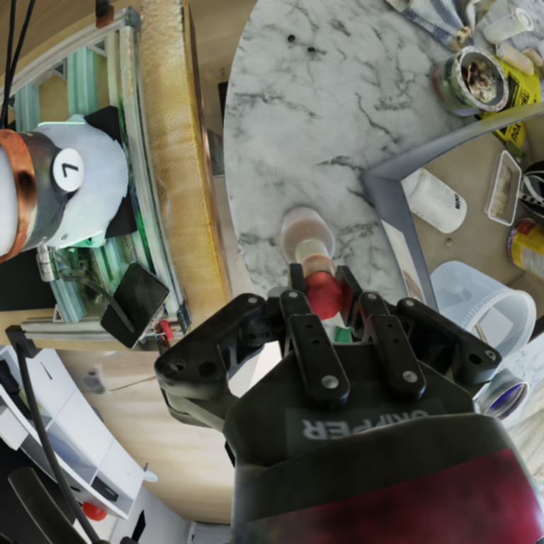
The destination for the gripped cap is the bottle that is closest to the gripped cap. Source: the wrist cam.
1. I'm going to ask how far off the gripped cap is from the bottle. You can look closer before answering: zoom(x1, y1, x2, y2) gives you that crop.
zoom(270, 230, 370, 330)
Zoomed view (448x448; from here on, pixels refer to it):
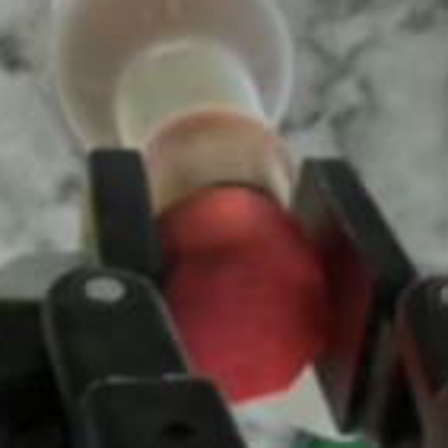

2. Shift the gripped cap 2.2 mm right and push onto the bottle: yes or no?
No. Swing the gripped cap's rear end 5.2 deg to the near side, pivoting on its leading end. Then make that move, and guide it straight on.

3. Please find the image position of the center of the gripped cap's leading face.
x=219, y=269

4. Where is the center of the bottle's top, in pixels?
x=228, y=241

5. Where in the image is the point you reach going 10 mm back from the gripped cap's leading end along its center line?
x=230, y=308

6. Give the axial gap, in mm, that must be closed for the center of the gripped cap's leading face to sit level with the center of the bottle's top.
7.7 mm

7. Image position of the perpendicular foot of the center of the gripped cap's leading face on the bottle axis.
x=235, y=264

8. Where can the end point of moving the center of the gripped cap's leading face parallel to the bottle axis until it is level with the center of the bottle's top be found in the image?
x=213, y=245

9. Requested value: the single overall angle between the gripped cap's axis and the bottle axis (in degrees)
5.2
